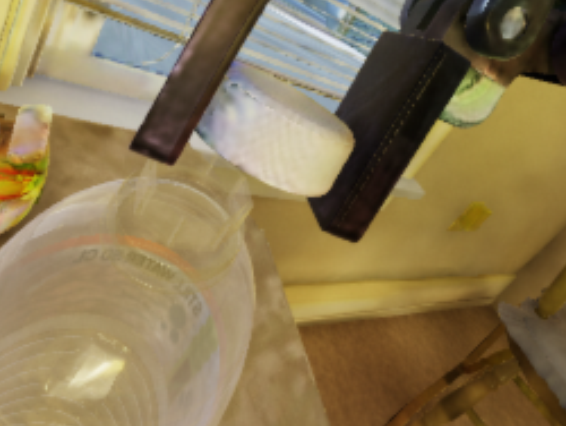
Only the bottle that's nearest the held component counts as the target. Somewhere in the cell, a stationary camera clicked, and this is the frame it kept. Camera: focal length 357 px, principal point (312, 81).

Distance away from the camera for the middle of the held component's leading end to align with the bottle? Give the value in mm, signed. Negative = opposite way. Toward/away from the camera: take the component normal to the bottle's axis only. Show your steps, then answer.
Bottom at (260, 146), bottle at (203, 181)
Gap along the axis ≈ 17.1 mm
Pushed straight on, it lands at (219, 212)
Its miss has a component of 19.4 px toward the camera
Scale that way ≈ 3.32 px/mm
Offset = 19.4 / 3.32 = 5.8 mm
So: 5.8
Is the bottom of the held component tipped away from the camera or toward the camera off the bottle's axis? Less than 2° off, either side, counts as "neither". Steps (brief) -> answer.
If it were straight, the held component would be seen about 61° from end-on
It's seen about 73° from end-on
Its back end leans 73 - 61 = 12° away from the camera, so its bottom points toward the camera
So: toward
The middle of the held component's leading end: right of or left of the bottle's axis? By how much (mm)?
6.1 mm right
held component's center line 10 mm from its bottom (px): (288, 100)
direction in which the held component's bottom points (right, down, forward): [-0.51, 0.86, 0.08]
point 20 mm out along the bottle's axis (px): (247, 106)
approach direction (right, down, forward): [-0.52, 0.81, 0.27]
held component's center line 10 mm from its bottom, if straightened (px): (288, 103)
